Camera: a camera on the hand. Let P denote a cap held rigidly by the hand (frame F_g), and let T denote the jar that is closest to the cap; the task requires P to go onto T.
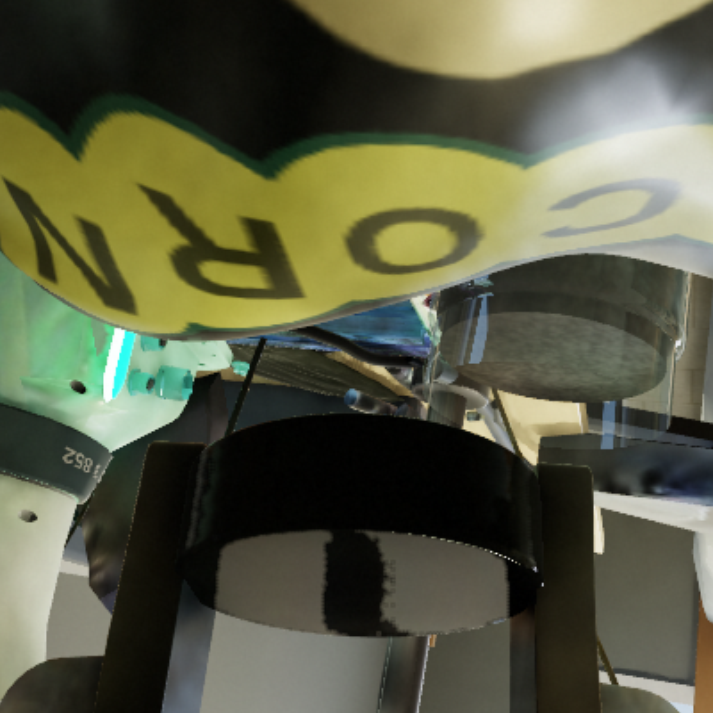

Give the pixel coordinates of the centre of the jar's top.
(549, 362)
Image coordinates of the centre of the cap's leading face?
(365, 494)
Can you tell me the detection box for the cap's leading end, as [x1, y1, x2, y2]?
[189, 411, 539, 552]
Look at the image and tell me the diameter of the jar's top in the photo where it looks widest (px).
230 px
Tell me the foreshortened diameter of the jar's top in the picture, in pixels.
87 px
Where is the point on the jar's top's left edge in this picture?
(438, 344)
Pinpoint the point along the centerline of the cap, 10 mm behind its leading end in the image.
(361, 569)
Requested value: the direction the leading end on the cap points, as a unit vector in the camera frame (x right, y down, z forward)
[0.02, -0.87, 0.50]
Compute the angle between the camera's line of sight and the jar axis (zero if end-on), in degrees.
67.5°
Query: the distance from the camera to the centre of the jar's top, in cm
14.1 cm
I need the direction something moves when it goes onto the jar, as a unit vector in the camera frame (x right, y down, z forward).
[0.17, -0.93, 0.33]
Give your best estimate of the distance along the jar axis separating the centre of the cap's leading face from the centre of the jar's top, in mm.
31.2 mm
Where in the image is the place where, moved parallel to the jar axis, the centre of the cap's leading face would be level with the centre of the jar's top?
(408, 280)
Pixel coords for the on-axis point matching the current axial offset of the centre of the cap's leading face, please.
(524, 551)
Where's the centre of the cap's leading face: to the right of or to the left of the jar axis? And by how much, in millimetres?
left, 23.0 mm
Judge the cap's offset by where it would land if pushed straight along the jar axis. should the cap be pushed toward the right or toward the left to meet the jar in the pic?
toward the right
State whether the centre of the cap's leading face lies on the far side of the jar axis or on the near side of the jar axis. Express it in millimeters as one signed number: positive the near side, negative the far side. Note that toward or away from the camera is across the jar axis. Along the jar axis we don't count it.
21.7
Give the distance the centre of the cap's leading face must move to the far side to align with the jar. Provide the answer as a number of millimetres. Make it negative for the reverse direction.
21.7
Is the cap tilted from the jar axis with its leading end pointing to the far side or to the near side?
far side
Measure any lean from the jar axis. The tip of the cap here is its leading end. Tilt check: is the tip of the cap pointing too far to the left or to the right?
left
